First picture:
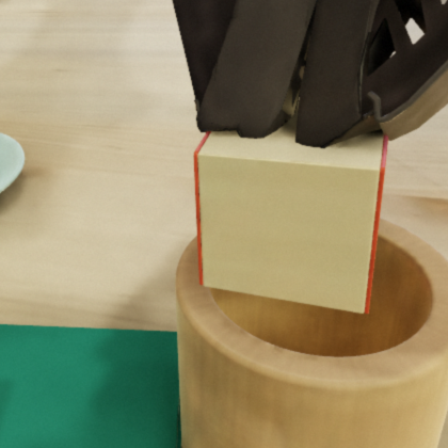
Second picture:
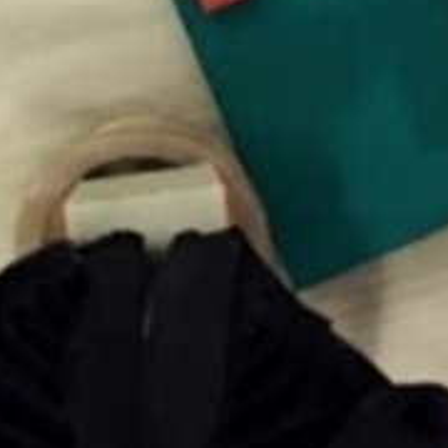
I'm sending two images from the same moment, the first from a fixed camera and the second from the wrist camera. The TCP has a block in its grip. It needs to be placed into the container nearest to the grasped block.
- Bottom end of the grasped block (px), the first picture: (291, 255)
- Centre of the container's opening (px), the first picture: (314, 276)
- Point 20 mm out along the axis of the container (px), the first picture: (322, 196)
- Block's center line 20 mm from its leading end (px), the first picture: (295, 167)
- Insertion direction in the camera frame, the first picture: [0.10, 0.85, 0.51]
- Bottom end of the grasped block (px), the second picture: (154, 239)
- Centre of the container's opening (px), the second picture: (140, 256)
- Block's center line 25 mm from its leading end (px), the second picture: (154, 268)
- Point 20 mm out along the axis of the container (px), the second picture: (134, 276)
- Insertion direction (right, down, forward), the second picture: [0.09, 0.03, 1.00]
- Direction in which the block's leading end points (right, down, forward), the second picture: [0.06, 0.01, 1.00]
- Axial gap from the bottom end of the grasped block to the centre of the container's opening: 0.0083 m
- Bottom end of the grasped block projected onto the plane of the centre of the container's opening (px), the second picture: (156, 232)
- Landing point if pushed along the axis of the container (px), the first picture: (289, 287)
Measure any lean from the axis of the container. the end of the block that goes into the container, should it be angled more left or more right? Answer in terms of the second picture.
right
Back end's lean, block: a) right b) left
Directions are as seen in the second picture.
a
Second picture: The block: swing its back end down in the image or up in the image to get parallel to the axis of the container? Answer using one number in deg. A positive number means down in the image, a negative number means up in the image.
-2
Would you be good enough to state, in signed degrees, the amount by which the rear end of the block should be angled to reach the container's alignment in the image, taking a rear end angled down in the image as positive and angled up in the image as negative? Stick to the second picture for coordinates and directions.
-2°
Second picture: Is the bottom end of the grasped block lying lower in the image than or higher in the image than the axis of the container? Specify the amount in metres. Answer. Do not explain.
Higher, 0.0056 m
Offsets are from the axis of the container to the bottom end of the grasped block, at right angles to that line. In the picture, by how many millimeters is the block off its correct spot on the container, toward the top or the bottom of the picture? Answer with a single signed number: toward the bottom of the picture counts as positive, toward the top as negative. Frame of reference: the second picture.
-5.6 mm
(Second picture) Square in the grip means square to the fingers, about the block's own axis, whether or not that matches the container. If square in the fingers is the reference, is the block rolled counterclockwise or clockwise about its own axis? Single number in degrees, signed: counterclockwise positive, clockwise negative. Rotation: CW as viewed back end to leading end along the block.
10
